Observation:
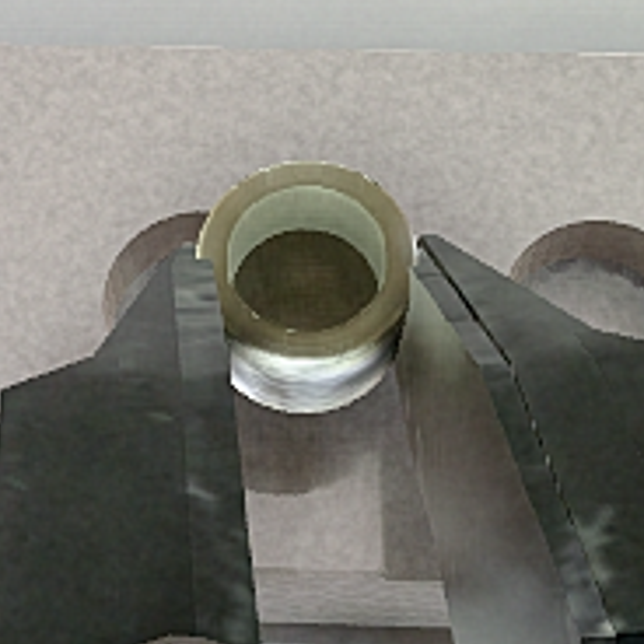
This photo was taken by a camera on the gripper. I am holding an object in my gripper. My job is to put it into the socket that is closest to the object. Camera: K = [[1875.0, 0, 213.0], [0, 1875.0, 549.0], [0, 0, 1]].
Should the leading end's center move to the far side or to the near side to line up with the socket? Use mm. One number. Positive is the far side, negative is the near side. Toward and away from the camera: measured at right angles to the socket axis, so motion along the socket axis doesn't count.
6.8
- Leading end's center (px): (303, 327)
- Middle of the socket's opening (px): (200, 301)
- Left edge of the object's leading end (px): (205, 334)
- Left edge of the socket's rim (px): (102, 308)
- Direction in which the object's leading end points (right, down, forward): [0.03, 0.29, 0.96]
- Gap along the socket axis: 9.5 mm
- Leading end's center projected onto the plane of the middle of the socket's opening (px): (303, 374)
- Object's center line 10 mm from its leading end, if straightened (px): (303, 271)
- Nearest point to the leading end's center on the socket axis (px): (193, 250)
